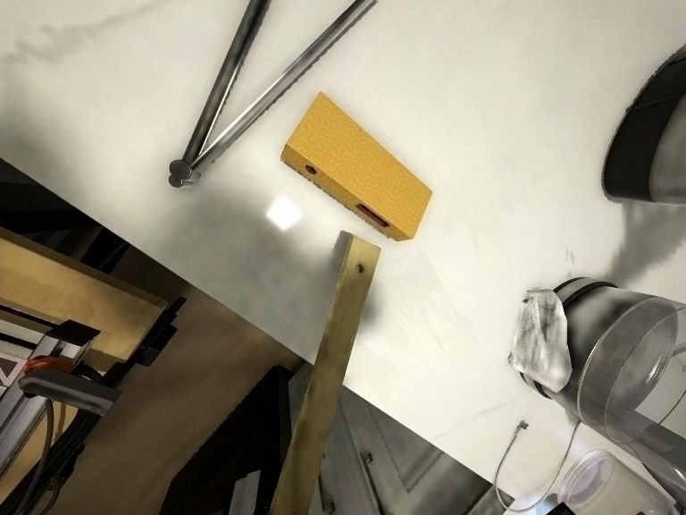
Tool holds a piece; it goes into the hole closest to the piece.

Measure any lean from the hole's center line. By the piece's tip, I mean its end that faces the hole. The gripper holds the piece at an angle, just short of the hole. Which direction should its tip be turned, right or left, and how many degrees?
Right, 9 degrees

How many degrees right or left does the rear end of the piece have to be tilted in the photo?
9° left.

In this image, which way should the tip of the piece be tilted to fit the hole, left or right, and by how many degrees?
Right, 9 degrees

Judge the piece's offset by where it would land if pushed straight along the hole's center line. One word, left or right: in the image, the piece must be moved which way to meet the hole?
left

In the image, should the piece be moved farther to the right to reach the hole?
No

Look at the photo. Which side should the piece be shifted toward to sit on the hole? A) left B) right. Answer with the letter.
A

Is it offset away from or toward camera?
Away

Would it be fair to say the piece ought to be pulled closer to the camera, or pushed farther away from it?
pulled

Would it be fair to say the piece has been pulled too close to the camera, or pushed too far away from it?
pushed
